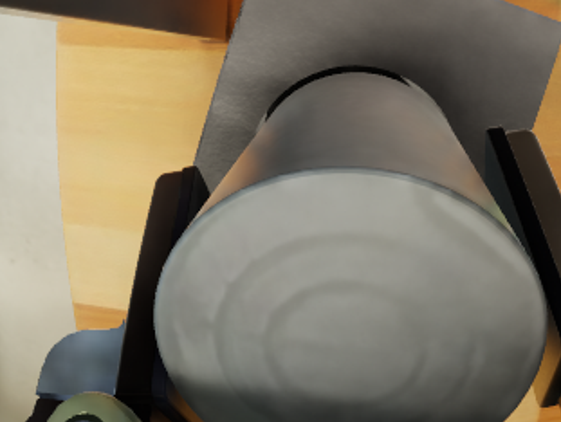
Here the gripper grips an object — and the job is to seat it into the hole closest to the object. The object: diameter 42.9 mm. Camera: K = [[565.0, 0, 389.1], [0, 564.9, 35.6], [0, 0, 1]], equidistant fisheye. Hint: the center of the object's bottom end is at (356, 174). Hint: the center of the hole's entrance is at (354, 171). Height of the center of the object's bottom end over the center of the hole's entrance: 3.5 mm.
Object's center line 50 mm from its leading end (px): (351, 302)
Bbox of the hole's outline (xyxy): [248, 65, 458, 267]
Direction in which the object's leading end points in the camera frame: [-0.04, -0.08, 1.00]
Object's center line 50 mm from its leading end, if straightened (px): (386, 280)
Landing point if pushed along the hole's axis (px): (355, 170)
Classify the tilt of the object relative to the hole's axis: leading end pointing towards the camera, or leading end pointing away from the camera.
Towards
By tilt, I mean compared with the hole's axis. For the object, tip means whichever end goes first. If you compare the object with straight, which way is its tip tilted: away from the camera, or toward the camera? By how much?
Toward the camera, 2 degrees
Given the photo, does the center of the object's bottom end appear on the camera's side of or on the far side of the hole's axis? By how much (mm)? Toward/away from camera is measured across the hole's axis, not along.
0 mm
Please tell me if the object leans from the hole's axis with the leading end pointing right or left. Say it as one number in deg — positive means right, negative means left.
6
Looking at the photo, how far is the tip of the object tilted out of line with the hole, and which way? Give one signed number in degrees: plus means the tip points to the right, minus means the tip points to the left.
6°
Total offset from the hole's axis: 0 mm
